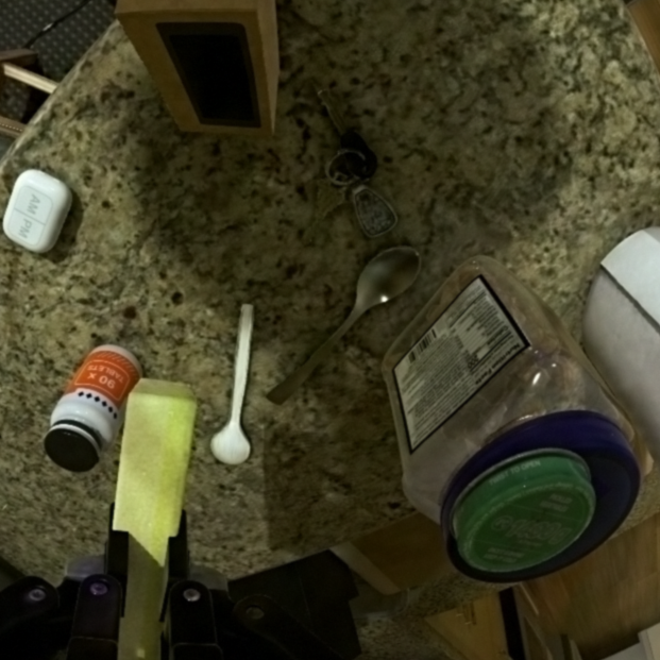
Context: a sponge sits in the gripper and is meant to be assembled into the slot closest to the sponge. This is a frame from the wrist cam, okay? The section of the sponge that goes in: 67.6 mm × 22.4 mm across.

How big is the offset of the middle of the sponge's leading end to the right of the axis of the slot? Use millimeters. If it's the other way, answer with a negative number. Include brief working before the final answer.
Leading end at [164, 385], slot at [218, 82]
Gap along the axis ≈ 125.8 mm
Pushed straight in, it lands at [206, 79]
Its miss has a component of 12.2 px left
Scale that way ≈ 2.44 px/mm
Offset = 12.2 / 2.44 = 5.0 mm
Final answer: -5.0
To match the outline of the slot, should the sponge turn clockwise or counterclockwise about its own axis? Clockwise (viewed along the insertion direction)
Counterclockwise
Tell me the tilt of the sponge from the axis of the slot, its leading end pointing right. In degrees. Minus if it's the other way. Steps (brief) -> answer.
Leading end at [164, 385]
50 mm back along its center line: [149, 511]
If it were straight, that would be at [147, 510]
The difference has a component of 1.9 px right
At about 2.55 px/mm, that's 1.9 / 2.55 = 0.7 mm
Its back end leans asin(0.7 / 50) = 1° that way, so its leading end points left
Final answer: -1
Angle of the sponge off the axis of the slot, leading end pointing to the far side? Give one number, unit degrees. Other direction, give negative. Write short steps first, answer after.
Leading end at [164, 385]
50 mm back along its center line: [149, 511]
If it were straight, that would be at [147, 510]
The difference has a component of 0.9 px to the near side
At about 0.9 px/mm, that's 0.9 / 0.9 = 1.0 mm
Its back end leans asin(1.0 / 50) = 1° that way, so its leading end points to the far side
Final answer: +1
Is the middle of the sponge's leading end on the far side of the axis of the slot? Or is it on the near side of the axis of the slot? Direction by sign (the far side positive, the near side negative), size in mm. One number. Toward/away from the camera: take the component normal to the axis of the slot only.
-1.7
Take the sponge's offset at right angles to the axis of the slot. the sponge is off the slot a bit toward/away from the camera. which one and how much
toward, 1.7 mm
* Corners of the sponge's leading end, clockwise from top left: [140, 376], [189, 382], [199, 399], [128, 390]
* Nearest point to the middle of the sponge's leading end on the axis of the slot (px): [177, 387]
